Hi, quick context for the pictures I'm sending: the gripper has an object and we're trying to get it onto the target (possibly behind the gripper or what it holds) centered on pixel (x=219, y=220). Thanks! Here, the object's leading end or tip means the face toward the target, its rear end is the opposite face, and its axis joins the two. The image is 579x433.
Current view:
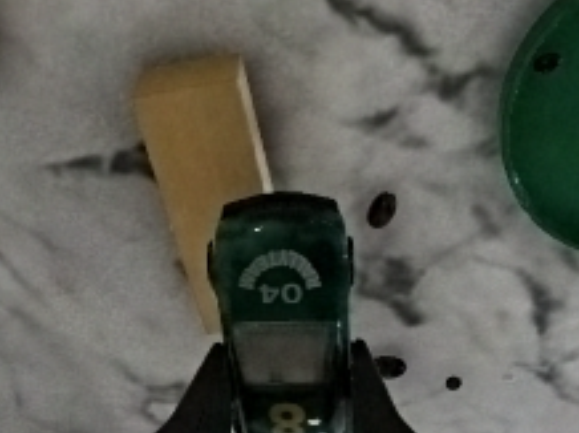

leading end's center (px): (288, 315)
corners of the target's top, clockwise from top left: (127, 96), (238, 76), (298, 324), (205, 336)
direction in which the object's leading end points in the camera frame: [0.05, -0.53, 0.85]
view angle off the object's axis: 42 degrees
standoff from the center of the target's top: 36 mm
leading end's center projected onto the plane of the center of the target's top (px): (288, 215)

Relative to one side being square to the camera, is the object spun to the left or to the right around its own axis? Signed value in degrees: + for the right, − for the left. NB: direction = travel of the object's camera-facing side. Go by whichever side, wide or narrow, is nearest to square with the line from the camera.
-5

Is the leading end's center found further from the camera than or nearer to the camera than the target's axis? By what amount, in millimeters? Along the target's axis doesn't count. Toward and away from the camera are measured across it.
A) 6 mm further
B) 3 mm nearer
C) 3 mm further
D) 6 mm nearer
B

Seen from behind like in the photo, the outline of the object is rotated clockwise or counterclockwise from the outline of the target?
clockwise

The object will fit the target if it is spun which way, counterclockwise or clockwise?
counterclockwise

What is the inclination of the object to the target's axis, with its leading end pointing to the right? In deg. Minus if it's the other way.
1

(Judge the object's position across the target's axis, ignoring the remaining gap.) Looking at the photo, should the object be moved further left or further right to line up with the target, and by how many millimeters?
Further left, 17 mm

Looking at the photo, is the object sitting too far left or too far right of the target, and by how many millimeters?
Too far right, 17 mm
